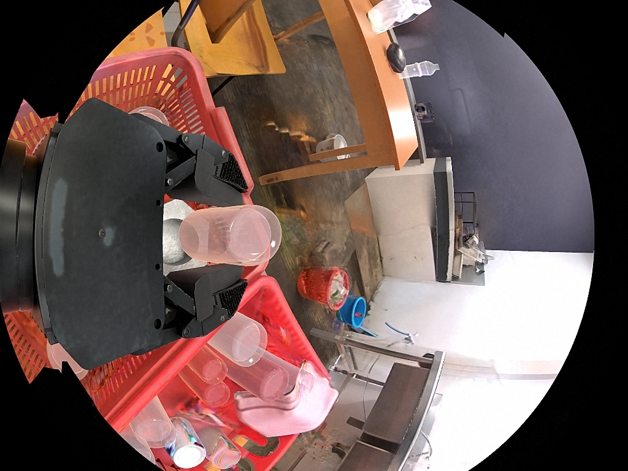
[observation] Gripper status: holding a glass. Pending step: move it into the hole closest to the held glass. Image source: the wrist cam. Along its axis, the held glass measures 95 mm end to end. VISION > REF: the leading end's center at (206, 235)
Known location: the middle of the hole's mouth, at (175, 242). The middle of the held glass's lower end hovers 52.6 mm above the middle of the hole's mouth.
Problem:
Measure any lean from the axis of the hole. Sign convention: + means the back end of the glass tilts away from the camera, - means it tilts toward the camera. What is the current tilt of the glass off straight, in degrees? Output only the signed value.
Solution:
-1.9
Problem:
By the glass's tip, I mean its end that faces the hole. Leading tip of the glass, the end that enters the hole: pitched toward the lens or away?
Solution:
Away
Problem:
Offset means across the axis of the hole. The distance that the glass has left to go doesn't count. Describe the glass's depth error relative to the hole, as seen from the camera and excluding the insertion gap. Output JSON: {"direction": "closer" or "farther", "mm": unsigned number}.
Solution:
{"direction": "farther", "mm": 18.7}
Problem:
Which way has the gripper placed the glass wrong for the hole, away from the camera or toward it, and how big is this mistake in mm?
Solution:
Away from the camera, 18.7 mm.
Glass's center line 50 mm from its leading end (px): (228, 235)
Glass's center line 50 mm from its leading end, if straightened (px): (230, 236)
